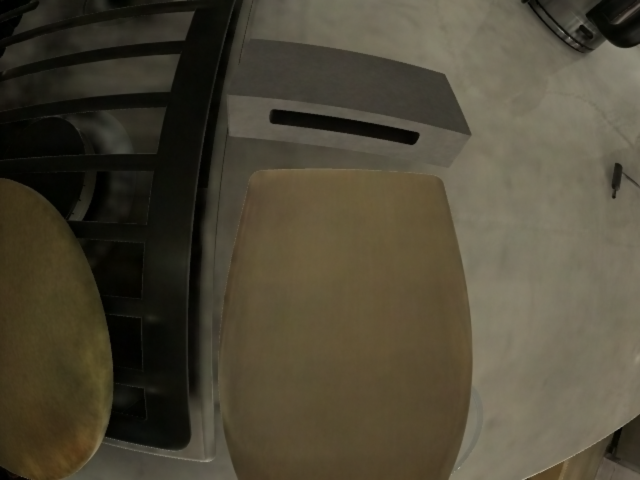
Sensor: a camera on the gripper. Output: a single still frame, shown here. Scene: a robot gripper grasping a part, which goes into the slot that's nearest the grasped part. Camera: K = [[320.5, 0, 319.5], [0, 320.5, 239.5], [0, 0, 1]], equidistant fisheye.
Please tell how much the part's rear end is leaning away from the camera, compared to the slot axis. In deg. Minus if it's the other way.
1

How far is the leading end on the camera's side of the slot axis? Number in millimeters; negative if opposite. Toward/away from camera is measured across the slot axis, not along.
15.9

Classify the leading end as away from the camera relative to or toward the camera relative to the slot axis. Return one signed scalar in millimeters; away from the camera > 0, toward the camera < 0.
-15.9

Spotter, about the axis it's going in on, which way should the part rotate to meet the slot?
Clockwise
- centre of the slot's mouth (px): (346, 126)
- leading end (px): (347, 170)
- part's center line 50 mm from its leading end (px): (348, 337)
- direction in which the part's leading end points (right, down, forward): [0.04, -0.88, 0.47]
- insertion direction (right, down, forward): [0.03, -0.87, 0.49]

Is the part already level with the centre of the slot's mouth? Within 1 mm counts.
no
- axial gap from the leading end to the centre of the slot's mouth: 39.4 mm
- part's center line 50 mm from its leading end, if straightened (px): (350, 337)
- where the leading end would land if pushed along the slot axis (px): (344, 96)
